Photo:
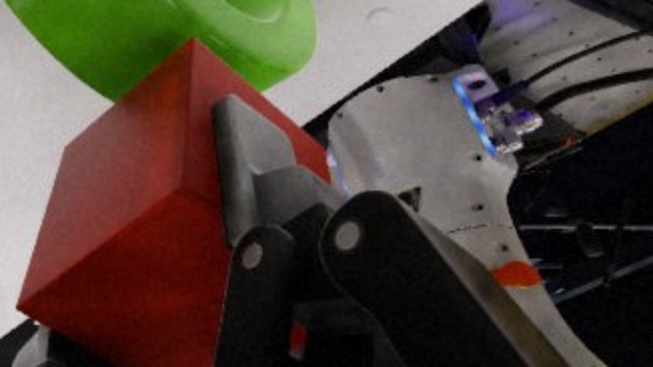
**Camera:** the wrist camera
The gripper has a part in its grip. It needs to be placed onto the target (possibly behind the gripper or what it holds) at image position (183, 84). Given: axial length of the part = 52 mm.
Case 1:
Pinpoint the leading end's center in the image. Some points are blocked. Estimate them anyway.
(194, 146)

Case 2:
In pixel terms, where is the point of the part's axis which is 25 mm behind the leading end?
(191, 216)

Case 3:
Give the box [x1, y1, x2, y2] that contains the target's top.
[103, 31, 263, 127]

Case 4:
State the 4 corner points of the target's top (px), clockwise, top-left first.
(103, 102), (209, 31), (263, 65), (160, 127)

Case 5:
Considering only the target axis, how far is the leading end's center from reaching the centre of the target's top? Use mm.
20 mm

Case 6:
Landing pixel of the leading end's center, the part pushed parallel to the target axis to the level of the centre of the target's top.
(183, 88)

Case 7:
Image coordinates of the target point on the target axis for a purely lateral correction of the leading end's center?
(193, 143)

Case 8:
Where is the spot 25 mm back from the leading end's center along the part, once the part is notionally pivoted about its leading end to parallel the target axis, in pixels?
(210, 234)

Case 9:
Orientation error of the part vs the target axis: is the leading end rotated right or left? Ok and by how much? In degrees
8° right

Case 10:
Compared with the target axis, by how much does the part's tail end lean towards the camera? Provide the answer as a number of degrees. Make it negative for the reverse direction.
21

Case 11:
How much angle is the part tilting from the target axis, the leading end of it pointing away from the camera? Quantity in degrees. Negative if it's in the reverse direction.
21
